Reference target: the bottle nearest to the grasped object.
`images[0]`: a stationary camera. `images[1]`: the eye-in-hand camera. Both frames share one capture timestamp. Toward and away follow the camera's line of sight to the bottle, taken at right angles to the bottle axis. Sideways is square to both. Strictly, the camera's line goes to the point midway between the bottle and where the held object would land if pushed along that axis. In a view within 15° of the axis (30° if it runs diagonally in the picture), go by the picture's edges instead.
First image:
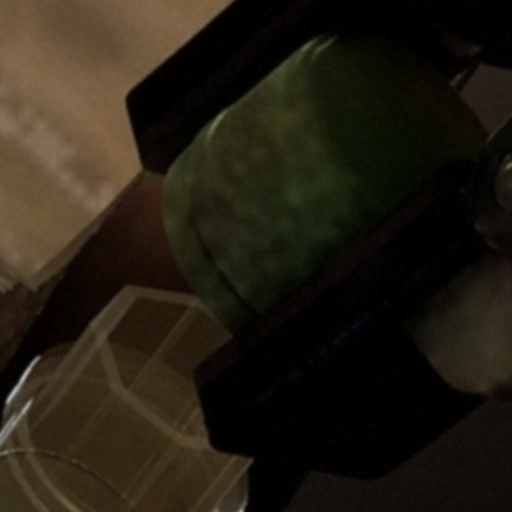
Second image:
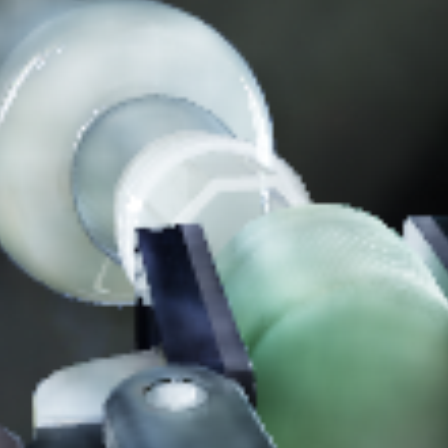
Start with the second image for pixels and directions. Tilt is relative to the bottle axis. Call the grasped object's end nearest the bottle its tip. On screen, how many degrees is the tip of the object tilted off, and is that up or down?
8°, up
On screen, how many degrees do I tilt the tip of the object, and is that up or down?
8°, down
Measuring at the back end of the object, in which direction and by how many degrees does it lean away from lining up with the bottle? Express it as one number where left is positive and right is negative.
+7°
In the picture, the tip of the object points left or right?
right
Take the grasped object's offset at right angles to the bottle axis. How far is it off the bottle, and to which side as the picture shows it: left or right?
3.5 mm to the right
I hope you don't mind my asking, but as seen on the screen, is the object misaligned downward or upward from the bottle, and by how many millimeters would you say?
Downward, 2.6 mm
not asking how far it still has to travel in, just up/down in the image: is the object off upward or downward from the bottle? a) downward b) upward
a
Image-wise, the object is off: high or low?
Low
